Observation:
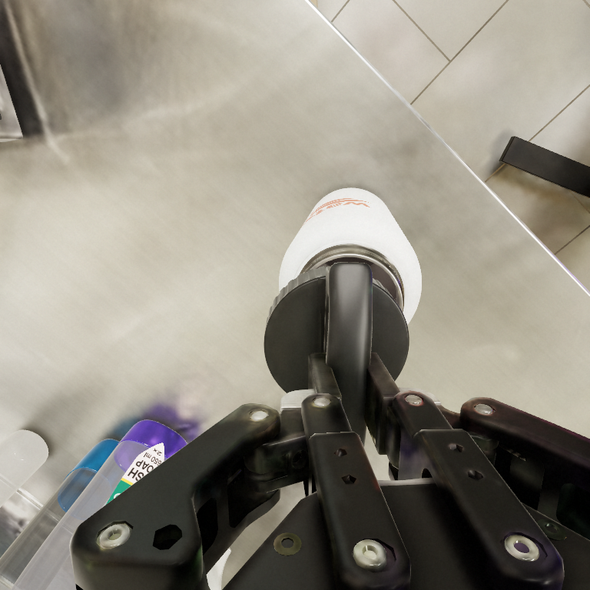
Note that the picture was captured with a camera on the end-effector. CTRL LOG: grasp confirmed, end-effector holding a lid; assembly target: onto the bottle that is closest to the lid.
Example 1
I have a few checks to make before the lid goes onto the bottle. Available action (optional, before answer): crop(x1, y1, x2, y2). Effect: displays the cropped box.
crop(200, 200, 440, 440)
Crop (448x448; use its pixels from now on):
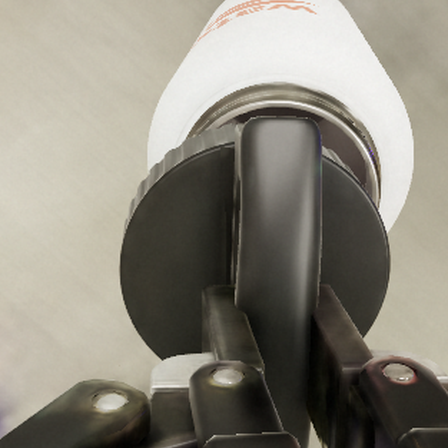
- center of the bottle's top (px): (277, 198)
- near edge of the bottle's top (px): (283, 99)
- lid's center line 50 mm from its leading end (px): (269, 326)
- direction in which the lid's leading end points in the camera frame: [-0.01, -0.27, 0.96]
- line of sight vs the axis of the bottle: 20 deg
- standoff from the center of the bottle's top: 22 mm
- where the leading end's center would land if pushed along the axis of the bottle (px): (250, 215)
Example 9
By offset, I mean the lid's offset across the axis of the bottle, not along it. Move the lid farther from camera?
No
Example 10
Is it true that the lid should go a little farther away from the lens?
No
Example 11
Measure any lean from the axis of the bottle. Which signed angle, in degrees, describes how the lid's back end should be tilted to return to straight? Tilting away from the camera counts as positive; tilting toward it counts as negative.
+3°
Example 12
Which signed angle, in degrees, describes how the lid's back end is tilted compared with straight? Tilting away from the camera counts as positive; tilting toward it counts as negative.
-3°
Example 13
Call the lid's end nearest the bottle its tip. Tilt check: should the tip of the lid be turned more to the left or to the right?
right
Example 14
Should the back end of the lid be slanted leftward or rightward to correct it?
It should be slanted leftward.
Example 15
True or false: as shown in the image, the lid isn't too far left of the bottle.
False
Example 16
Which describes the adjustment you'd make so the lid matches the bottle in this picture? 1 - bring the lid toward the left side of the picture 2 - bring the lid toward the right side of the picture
2
